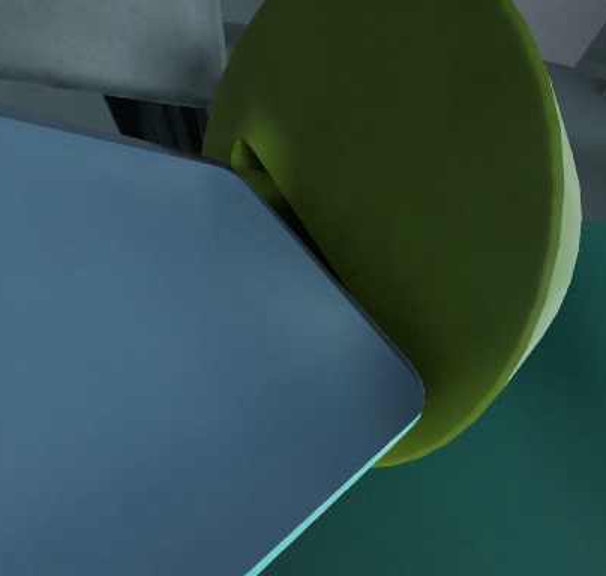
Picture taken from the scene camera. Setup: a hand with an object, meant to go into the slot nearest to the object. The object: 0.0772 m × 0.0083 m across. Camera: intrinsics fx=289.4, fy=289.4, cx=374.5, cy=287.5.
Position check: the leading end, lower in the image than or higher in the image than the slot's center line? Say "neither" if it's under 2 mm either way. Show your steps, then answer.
Leading end at [306, 260], slot at [290, 232]
Gap along the axis ≈ 7.7 mm
Pushed straight in, it lands at [332, 260]
Its miss has a component of 26.4 px down in the image
Scale that way ≈ 3.97 px/mm
Offset = 26.4 / 3.97 = 6.6 mm
Final answer: Lower

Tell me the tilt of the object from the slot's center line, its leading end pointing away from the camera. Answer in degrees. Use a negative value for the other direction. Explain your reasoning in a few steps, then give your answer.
If it were straight, the object would be seen about 51° from end-on
It's seen about 50° from end-on
Its rear end leans 51 - 50 = 1° toward the camera, so its leading end points away from the camera
Final answer: 1

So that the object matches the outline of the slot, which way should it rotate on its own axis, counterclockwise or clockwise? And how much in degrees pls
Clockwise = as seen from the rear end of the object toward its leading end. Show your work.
Across its leading end, its midline runs from [300, 272] to [312, 247]
Matched to the slot, that would run from [299, 271] to [313, 249]
So it's rolled about 8° counterclockwise
Final answer: Clockwise, 8°

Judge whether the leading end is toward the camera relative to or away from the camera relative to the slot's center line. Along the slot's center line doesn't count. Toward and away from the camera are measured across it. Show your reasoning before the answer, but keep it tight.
Leading end at [306, 260], slot at [290, 232]
Gap along the axis ≈ 7.7 mm
Pushed straight in, it lands at [332, 260]
Its miss has a component of 42.1 px toward the camera
Scale that way ≈ 2.56 px/mm
Offset = 42.1 / 2.56 = 16.4 mm
Final answer: Toward

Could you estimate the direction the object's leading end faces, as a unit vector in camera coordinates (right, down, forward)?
[0.60, -0.10, 0.79]

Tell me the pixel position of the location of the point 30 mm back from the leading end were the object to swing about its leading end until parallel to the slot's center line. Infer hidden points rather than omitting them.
[129, 263]

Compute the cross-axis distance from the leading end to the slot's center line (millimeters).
17.8 mm

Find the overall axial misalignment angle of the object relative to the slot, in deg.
1°
